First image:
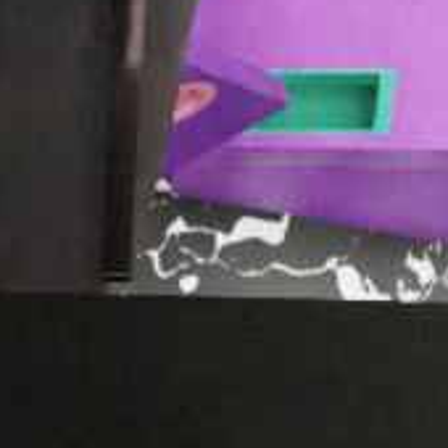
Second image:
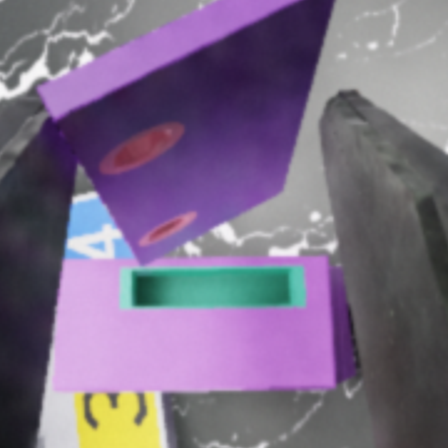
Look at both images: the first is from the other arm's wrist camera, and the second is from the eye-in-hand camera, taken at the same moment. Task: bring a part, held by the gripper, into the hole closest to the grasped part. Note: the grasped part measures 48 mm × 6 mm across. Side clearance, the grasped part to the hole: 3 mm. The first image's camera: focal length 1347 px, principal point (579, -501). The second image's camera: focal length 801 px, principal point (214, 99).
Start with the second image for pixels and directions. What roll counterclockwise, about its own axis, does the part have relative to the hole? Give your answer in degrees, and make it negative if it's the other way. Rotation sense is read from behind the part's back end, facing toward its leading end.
28
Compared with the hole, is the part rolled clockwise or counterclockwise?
counterclockwise
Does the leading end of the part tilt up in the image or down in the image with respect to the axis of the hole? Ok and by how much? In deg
0°
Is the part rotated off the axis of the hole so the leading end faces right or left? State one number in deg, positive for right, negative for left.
0
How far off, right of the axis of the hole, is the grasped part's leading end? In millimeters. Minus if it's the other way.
-0.8
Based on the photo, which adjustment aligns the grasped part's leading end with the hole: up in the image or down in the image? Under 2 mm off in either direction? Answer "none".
down
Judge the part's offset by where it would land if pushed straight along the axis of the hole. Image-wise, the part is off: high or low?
High
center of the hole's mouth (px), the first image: (269, 101)
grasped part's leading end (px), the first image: (184, 149)
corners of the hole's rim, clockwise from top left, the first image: (172, 74), (380, 73), (373, 130), (161, 128)
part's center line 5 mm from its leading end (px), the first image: (172, 145)
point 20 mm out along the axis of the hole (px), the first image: (229, 85)
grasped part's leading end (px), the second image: (208, 220)
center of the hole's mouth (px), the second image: (212, 287)
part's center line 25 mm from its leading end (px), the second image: (207, 200)
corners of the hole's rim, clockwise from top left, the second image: (132, 270), (292, 268), (294, 304), (131, 306)
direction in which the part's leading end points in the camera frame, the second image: [0.01, 0.36, 0.93]
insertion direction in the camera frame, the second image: [0.01, 0.35, 0.94]
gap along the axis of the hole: 35.0 mm
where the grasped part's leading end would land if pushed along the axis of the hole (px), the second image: (210, 242)
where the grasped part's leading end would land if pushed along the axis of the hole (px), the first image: (260, 172)
